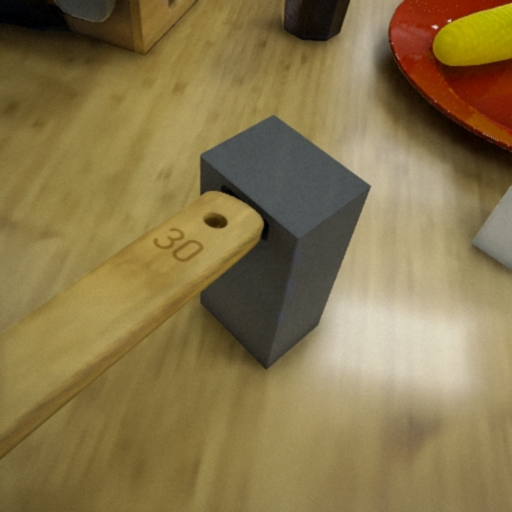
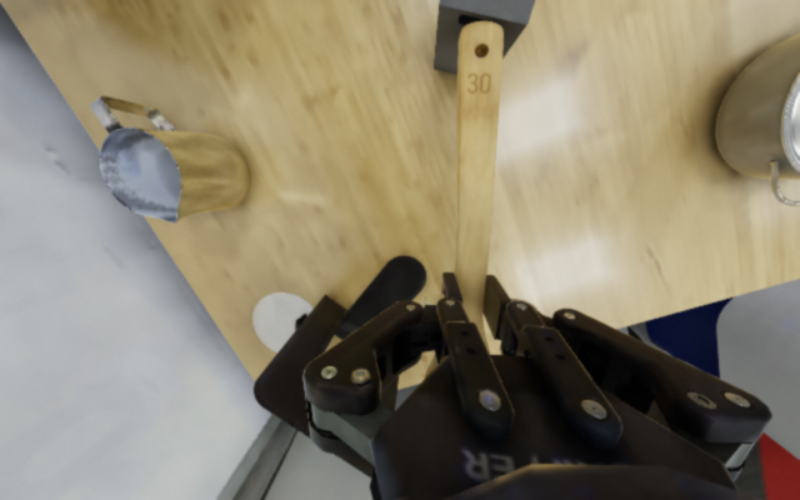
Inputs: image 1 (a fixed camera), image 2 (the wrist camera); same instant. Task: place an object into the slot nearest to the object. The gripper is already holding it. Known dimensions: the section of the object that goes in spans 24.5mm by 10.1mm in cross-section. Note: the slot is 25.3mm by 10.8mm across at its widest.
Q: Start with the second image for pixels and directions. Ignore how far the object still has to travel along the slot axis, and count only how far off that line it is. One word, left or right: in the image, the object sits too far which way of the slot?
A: right
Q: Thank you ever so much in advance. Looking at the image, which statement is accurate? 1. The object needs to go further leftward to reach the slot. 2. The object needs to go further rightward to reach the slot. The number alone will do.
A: 1
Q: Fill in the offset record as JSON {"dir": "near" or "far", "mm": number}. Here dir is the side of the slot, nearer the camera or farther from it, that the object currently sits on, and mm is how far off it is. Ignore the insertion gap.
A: {"dir": "near", "mm": 4}
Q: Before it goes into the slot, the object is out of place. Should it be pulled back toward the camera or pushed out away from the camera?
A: Pushed out
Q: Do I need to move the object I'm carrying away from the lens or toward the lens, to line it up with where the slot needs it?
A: I need to move it away from the lens.
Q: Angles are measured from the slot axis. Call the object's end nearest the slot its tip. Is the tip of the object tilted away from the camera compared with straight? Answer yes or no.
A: yes
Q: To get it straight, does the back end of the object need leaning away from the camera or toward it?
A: Away from the camera
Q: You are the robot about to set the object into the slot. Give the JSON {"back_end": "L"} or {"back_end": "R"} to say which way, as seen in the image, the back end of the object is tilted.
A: {"back_end": "R"}
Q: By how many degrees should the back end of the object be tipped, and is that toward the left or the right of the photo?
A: 13°, toward the left.
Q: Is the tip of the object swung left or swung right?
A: It's swung left.
